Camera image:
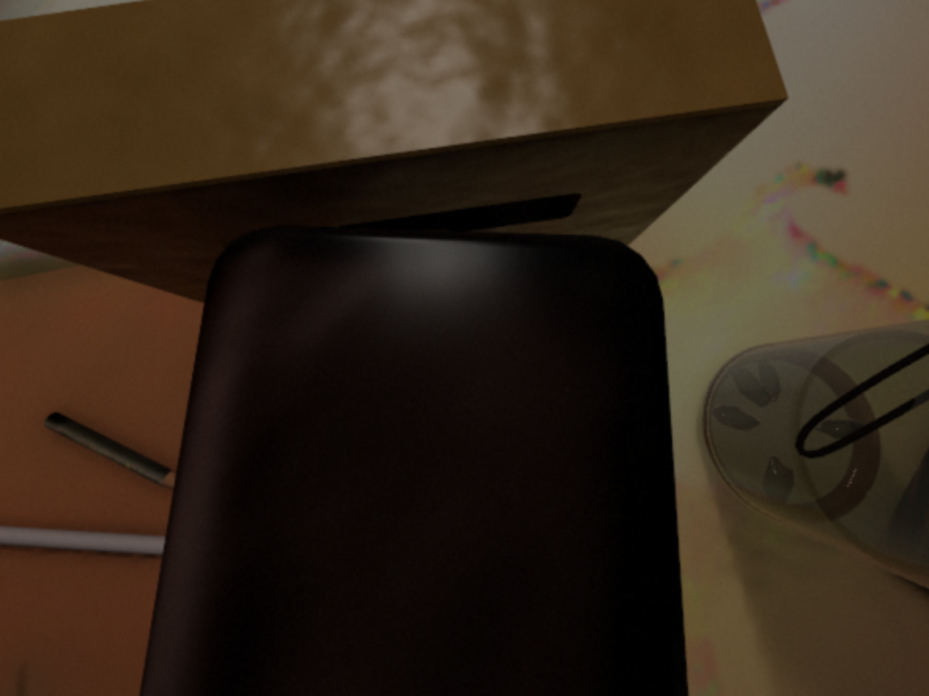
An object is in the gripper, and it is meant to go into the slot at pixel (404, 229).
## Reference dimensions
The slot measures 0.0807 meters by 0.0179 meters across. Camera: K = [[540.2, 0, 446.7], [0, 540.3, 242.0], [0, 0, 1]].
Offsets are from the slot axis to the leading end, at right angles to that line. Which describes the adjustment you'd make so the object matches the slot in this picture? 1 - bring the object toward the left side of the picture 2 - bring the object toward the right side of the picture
1

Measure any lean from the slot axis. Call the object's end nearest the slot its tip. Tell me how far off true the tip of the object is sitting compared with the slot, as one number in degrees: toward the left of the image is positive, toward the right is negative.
-10°

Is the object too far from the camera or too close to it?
Too close to the camera, by 25.6 mm.

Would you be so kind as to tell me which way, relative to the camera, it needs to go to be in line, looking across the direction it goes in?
Away from the camera
